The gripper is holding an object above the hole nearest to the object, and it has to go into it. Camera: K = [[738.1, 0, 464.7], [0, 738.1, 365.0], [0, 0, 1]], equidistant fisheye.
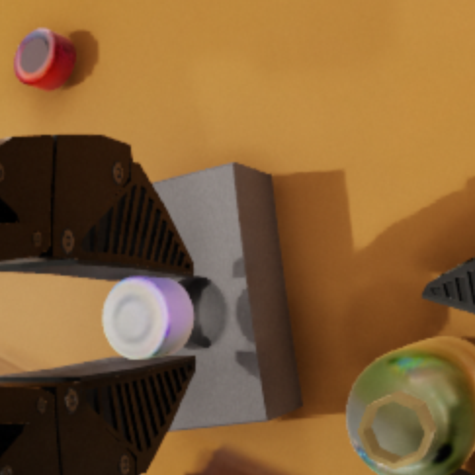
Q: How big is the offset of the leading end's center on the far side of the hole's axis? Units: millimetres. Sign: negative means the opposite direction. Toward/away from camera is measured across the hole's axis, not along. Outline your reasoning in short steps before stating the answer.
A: Leading end at (161, 316), hole at (194, 313)
Gap along the axis ≈ 25.1 mm
Pushed straight in, it lands at (202, 313)
Its miss has a component of 7.6 px to the near side
Scale that way ≈ 2.66 px/mm
Offset = 7.6 / 2.66 = 2.9 mm
Final answer: -2.9
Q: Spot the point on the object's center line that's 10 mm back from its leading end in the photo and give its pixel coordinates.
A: (143, 317)
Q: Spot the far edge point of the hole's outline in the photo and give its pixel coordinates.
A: (163, 315)
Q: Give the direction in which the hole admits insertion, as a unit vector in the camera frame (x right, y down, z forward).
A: [0.15, -0.10, 0.98]
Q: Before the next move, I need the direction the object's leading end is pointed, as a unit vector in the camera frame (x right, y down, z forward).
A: [0.13, -0.09, 0.99]
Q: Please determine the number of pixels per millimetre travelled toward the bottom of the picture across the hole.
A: 3.1
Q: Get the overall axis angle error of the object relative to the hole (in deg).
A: 2
